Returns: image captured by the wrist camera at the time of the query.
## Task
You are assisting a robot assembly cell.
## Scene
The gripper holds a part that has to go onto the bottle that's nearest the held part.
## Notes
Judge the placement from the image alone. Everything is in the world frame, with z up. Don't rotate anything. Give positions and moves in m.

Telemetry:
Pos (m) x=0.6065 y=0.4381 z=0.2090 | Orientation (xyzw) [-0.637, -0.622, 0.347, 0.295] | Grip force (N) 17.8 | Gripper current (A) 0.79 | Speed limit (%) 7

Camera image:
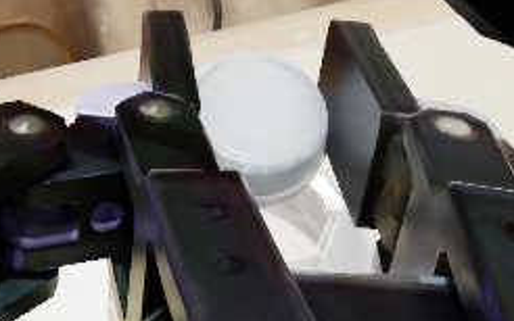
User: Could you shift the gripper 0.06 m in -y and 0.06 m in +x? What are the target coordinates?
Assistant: x=0.6665 y=0.3781 z=0.2090
